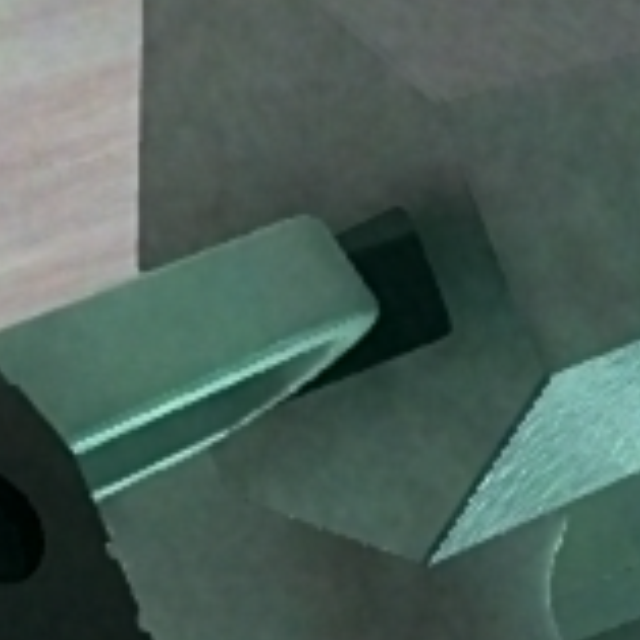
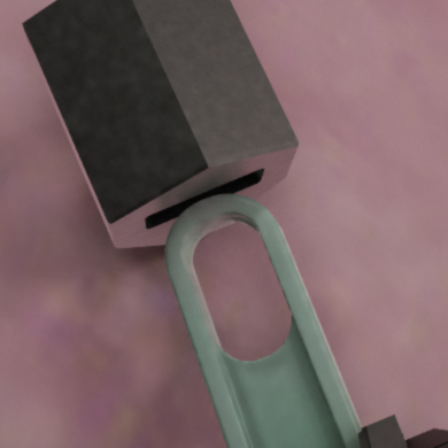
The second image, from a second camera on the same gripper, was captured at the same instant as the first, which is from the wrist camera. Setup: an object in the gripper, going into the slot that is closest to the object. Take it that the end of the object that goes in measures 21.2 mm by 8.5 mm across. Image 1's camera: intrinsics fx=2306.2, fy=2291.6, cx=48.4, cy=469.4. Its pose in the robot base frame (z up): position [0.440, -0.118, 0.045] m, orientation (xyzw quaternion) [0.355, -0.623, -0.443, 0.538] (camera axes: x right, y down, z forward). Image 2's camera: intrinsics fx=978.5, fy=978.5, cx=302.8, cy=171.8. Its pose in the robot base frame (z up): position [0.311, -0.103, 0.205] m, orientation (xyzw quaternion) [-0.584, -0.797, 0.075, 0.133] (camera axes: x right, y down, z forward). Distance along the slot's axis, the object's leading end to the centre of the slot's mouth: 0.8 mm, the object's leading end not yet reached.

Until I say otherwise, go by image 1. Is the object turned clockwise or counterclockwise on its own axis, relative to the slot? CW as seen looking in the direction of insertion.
Counterclockwise
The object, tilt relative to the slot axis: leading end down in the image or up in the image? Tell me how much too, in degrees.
Up, 4°
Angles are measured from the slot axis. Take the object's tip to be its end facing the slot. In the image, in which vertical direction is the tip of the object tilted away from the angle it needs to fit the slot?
Up
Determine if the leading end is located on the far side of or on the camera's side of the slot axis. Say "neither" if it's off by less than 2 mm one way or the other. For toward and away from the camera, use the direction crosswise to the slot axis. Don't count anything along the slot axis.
neither
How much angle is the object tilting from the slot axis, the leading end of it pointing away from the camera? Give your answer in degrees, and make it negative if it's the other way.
5
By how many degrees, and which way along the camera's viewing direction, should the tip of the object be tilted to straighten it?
5° toward the camera
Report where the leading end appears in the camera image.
[311, 308]
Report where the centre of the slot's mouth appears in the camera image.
[323, 314]
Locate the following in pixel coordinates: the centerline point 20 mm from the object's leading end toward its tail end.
[136, 384]
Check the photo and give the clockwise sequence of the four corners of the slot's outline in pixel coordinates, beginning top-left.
[203, 297], [405, 201], [456, 333], [249, 416]
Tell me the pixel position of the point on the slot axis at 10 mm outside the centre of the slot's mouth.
[229, 345]
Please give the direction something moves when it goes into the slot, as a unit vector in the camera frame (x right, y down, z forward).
[0.74, -0.26, 0.62]
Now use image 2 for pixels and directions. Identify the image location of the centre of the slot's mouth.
[205, 199]
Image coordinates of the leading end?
[207, 203]
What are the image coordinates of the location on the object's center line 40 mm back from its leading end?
[288, 419]
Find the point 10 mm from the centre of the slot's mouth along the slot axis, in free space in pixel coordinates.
[228, 249]
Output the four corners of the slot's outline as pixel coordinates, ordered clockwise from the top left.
[144, 217], [265, 167], [260, 182], [146, 230]
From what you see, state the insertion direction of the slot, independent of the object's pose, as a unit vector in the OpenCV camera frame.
[-0.42, -0.88, 0.20]
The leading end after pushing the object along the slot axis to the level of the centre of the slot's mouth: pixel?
[206, 199]
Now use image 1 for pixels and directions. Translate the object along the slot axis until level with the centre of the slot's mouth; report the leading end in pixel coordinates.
[317, 306]
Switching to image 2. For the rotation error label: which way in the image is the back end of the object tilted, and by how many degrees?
Left, 4°
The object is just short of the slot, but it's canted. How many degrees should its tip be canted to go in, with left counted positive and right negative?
+4°
